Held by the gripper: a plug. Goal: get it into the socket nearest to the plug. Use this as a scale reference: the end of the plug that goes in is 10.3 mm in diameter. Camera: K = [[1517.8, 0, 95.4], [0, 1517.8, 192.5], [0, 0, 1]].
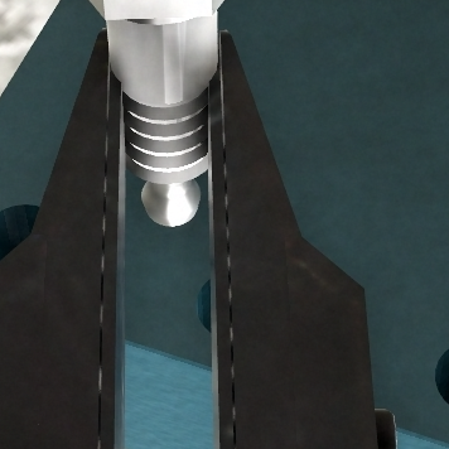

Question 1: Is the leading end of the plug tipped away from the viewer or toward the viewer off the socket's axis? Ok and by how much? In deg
toward, 1°
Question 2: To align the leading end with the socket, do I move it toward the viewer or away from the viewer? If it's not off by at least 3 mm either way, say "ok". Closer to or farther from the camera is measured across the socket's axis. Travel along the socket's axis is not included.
away
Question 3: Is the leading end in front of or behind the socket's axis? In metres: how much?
in front, 0.005 m
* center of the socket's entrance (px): (240, 304)
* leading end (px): (171, 206)
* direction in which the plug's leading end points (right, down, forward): [0.07, 0.63, 0.77]
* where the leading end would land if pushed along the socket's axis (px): (182, 344)
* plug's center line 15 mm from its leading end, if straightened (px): (164, 113)
